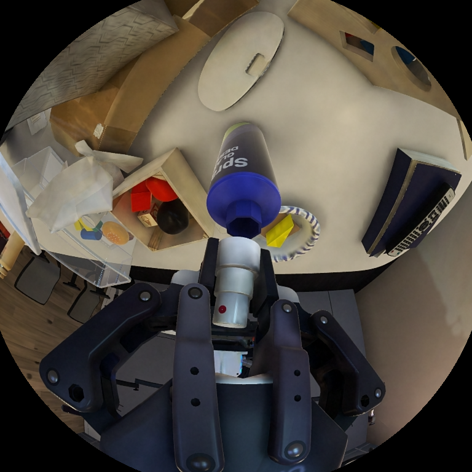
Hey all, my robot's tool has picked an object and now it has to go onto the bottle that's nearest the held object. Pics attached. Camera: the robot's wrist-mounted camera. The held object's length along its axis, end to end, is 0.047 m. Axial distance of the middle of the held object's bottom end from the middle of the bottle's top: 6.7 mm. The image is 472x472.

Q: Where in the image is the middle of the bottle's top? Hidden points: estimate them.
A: (243, 228)

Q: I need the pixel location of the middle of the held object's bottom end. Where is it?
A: (238, 248)

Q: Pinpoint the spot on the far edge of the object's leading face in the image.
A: (238, 259)

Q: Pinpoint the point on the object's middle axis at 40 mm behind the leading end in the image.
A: (231, 313)

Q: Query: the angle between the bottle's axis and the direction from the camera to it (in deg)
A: 47.4°

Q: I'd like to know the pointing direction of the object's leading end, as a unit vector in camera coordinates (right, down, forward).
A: [0.10, -0.81, 0.58]

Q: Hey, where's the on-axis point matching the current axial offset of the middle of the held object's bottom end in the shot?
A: (243, 237)

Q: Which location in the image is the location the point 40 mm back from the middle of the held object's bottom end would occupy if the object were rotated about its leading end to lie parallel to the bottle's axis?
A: (236, 312)

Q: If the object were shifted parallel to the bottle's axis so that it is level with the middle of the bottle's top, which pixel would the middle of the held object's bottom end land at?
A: (238, 240)

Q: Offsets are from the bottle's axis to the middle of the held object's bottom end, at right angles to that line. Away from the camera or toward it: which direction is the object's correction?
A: Toward the camera.

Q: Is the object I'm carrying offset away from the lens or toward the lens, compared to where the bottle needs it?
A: It's offset away from the lens.

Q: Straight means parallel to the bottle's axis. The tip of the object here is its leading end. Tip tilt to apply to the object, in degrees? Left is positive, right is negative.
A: +3.7°

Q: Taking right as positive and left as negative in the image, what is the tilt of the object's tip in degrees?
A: 3.7°

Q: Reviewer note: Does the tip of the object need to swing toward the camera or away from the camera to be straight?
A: The tip needs to swing 4.8° away from the camera.

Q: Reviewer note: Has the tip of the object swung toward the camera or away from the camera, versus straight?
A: The tip has swung 4.8° toward the camera.
